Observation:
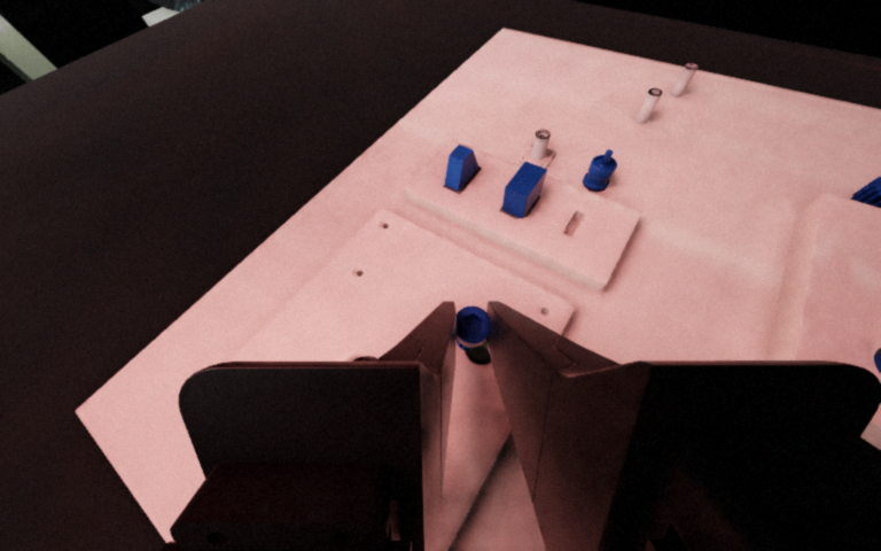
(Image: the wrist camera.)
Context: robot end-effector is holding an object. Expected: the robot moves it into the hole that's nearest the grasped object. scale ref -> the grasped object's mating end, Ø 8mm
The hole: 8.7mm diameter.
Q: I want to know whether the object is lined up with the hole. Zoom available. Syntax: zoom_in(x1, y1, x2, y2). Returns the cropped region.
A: zoom_in(390, 270, 510, 390)
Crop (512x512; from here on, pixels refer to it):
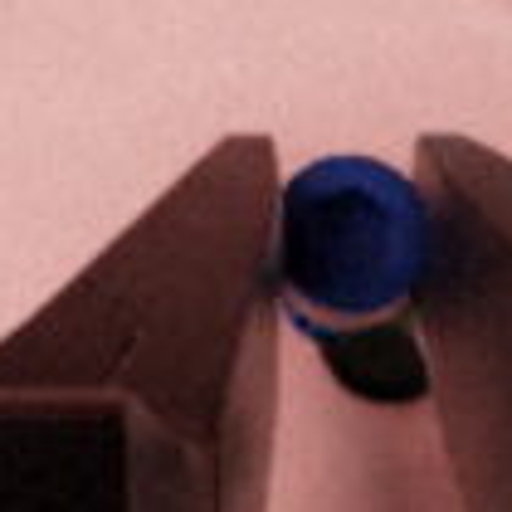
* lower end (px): [323, 299]
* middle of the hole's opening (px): [384, 336]
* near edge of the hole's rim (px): [383, 382]
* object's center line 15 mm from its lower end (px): [337, 266]
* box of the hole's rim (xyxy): [339, 292, 430, 381]
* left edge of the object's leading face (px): [281, 296]
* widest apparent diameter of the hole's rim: 93 px
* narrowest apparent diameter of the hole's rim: 87 px
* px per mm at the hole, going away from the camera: 10.2
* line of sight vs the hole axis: 17 degrees
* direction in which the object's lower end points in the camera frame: [0.00, 0.38, 0.92]
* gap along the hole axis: 2.4 mm
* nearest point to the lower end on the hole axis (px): [385, 329]
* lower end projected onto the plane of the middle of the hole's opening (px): [323, 307]

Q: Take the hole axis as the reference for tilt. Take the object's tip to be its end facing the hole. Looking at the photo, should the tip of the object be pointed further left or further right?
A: It should be pointed further right.

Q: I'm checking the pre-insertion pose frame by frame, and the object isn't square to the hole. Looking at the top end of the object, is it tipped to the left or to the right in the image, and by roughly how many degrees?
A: To the right, about 5°

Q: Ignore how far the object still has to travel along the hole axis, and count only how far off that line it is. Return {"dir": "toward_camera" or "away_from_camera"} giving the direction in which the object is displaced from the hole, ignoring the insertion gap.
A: {"dir": "away_from_camera"}

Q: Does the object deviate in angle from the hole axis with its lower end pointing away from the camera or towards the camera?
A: away

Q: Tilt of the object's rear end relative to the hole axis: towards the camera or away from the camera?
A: towards
